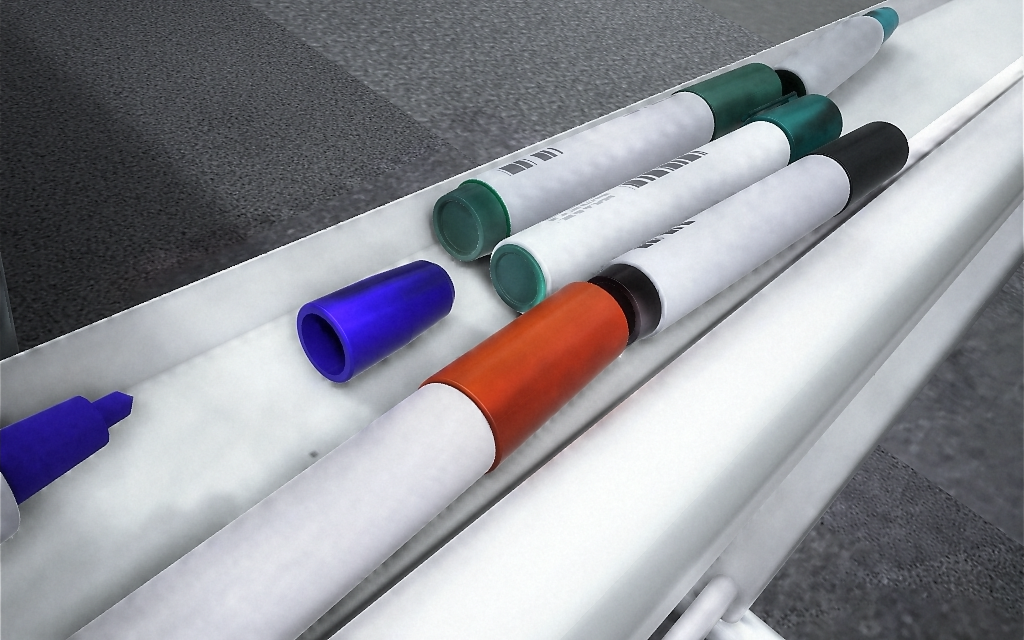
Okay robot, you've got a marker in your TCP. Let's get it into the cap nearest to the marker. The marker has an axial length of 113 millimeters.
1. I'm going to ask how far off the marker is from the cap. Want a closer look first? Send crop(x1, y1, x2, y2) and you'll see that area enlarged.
crop(0, 30, 540, 570)
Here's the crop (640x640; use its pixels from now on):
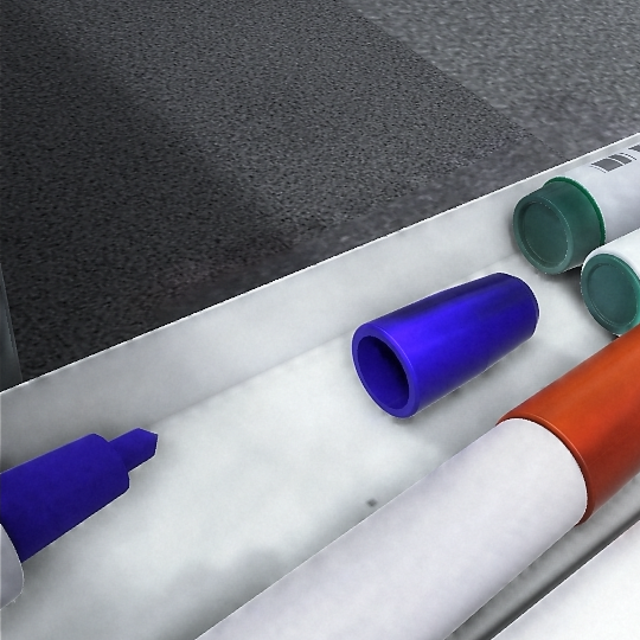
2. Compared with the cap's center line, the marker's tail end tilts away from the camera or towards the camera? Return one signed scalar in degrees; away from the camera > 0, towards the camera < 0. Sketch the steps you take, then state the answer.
If it were straight, the marker would be seen about 73° from end-on
It's seen about 65° from end-on
Its tail end leans 73 - 65 = 8° towards the camera, so its leading end points away from the camera
Answer: -8
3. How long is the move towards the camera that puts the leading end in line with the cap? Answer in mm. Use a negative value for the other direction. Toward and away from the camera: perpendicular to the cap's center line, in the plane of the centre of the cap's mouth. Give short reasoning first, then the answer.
Leading end at (158, 434), cap at (382, 372)
Gap along the axis ≈ 33.3 mm
Pushed straight in, it lands at (375, 330)
Its miss has a component of 13.6 px towards the camera
Scale that way ≈ 3.45 px/mm
Offset = 13.6 / 3.45 = 3.9 mm
Answer: -3.9
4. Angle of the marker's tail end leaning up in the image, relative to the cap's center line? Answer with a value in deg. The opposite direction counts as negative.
-4
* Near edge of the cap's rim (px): (401, 364)
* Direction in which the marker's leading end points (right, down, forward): [0.53, -0.41, 0.74]
